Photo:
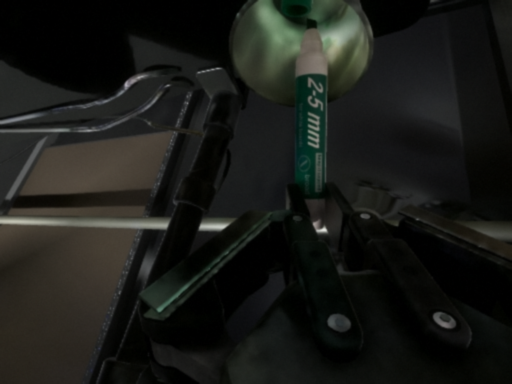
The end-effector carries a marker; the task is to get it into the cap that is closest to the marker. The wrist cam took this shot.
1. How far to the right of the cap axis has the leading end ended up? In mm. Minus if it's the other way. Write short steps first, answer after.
Leading end at (310, 18), cap at (296, 10)
Gap along the axis ≈ 5.5 mm
Pushed straight in, it lands at (311, 7)
Its miss has a component of 14.9 px to the right
Scale that way ≈ 1.89 px/mm
Offset = 14.9 / 1.89 = 7.9 mm
So: 7.9

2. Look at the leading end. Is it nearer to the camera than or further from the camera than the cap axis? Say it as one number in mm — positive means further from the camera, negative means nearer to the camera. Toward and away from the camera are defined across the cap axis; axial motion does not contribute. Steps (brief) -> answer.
Leading end at (310, 18), cap at (296, 10)
Gap along the axis ≈ 5.5 mm
Pushed straight in, it lands at (311, 7)
Its miss has a component of 3.0 px nearer to the camera
Scale that way ≈ 0.89 px/mm
Offset = 3.0 / 0.89 = 3.4 mm
So: -3.4

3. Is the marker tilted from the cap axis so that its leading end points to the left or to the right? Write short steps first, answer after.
Leading end at (310, 18)
50 mm back along its center line: (309, 114)
If it were straight, that would be at (304, 114)
The difference has a component of 5.2 px to the right
At about 1.84 px/mm, that's 5.2 / 1.84 = 2.8 mm
Its rear end leans asin(2.8 / 50) = 3° that way, so its leading end points to the left
So: left

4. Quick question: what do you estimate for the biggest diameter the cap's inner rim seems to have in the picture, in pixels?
23

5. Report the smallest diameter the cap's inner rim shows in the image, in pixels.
11

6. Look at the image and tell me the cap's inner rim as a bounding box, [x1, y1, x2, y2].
[284, 4, 307, 15]

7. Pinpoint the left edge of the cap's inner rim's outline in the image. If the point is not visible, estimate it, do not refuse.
(284, 10)

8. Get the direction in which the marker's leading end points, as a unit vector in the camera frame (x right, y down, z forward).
[-0.01, -0.99, -0.10]

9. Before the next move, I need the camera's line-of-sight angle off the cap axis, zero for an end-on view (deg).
66
